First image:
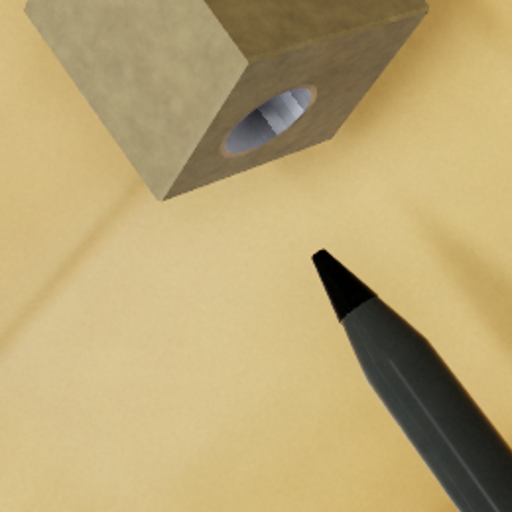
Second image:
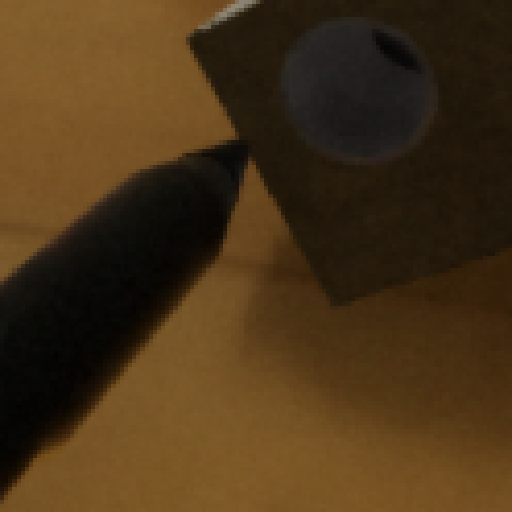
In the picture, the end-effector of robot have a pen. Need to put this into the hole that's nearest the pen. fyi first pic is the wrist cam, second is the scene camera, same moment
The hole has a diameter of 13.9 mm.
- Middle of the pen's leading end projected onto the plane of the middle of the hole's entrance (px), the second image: (300, 92)
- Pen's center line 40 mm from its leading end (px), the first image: (492, 489)
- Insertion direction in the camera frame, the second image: [0.53, -0.31, 0.79]
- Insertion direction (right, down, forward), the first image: [-0.59, -0.81, 0.08]
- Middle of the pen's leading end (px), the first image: (317, 253)
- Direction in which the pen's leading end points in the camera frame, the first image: [-0.60, -0.80, 0.07]
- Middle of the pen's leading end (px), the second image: (238, 150)
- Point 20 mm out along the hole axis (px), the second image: (292, 157)
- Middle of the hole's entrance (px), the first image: (269, 121)
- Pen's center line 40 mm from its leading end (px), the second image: (47, 342)

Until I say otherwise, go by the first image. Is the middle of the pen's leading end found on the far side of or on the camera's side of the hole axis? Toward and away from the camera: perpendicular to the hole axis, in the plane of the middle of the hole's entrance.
Far side
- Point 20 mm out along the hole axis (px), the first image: (353, 239)
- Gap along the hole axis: 18.2 mm
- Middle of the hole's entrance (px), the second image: (356, 91)
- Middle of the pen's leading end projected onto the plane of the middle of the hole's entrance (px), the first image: (241, 147)

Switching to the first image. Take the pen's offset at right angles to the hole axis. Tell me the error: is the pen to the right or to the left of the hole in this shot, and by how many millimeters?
To the left, 5.1 millimeters
